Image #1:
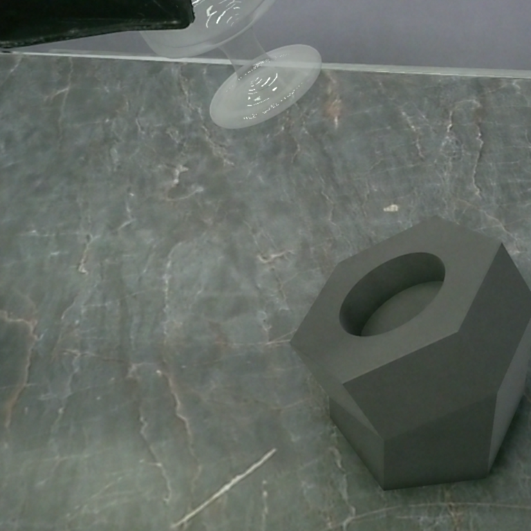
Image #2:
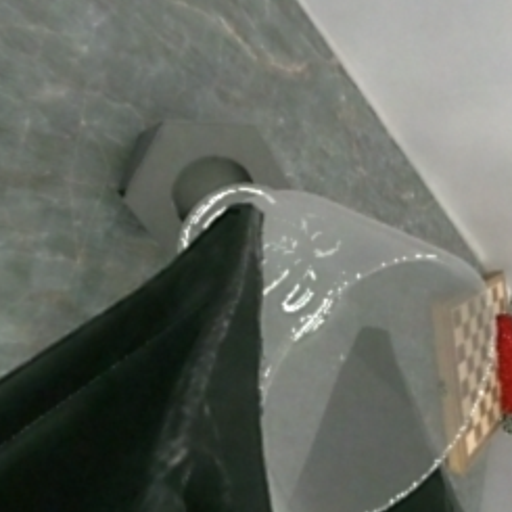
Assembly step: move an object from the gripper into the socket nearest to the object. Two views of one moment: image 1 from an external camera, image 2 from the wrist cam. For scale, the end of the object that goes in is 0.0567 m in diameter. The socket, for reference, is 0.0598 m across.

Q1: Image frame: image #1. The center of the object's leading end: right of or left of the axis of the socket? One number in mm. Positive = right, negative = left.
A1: 4.5
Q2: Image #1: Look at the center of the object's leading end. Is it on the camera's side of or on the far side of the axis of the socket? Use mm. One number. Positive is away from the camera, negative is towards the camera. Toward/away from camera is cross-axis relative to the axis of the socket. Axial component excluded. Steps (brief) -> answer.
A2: Image #1: leading end at (267, 90), socket at (391, 293)
Image #2: leading end at (242, 243), socket at (215, 196)
Let g be the gap along the axis, d the offset away from image #1's camera, and s the offset to the right in image #1
s ≈ 4.5 mm
In image #1 it looks 107.2 mm out along the axis: 0.85 g + 0.52 d = 107.2
In image #2 it looks 24.7 mm out along the axis: 0.25 g - 0.65 d - 0.72 s = 24.7
Solving: g = 123.4 mm, d = 4.5 mm
Answer: 4.5
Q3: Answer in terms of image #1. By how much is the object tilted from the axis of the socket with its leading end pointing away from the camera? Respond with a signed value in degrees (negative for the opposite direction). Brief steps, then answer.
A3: If it were straight, the object would be seen about 71° from end-on
It's seen about 65° from end-on
Its tail end leans 71 - 65 = 6° towards the camera, so its leading end points away from the camera
Answer: 6
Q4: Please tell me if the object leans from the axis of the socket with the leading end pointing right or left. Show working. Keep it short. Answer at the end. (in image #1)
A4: Leading end at (267, 90)
30 mm back along its center line: (235, 36)
If it were straight, that would be at (231, 36)
The difference has a component of 2.9 px right
At about 2.29 px/mm, that's 2.9 / 2.29 = 1.3 mm
Its tail end leans asin(1.3 / 30) = 2° that way, so its leading end points left
Answer: left
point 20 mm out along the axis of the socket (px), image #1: (371, 264)
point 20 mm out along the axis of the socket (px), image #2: (219, 202)
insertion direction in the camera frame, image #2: [-0.41, -0.27, 0.87]
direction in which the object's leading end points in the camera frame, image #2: [-0.50, -0.24, 0.83]
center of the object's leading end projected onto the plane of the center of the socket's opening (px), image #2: (210, 189)
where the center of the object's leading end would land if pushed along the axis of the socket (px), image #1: (396, 284)
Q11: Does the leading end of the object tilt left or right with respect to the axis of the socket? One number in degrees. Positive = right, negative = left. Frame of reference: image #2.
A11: -6
